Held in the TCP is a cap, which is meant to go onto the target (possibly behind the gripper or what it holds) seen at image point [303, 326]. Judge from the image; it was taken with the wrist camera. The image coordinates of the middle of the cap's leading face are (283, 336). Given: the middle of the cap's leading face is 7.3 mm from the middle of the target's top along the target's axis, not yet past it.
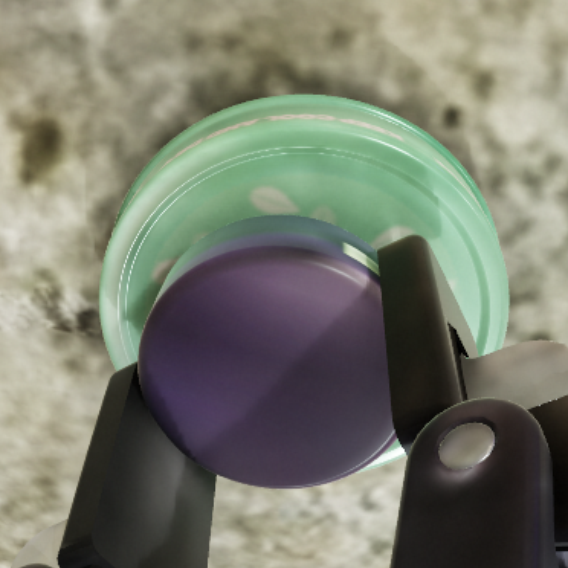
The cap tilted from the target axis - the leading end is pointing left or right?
right
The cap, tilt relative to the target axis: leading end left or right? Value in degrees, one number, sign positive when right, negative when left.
1.8
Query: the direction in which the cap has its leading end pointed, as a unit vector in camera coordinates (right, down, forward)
[0.03, -0.53, 0.85]
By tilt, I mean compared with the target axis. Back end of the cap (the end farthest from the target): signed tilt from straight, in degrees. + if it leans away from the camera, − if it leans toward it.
-2.5°
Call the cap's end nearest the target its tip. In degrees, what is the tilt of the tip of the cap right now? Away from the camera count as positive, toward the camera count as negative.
+2.5°
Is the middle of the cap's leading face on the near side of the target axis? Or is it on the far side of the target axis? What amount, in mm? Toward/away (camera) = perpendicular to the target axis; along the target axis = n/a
near side, 2.5 mm
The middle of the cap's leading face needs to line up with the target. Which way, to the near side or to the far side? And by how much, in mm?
far side, 2.5 mm
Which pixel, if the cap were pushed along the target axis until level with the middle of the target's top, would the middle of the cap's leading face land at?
(285, 312)
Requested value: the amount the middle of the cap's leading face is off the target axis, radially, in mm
3.9 mm
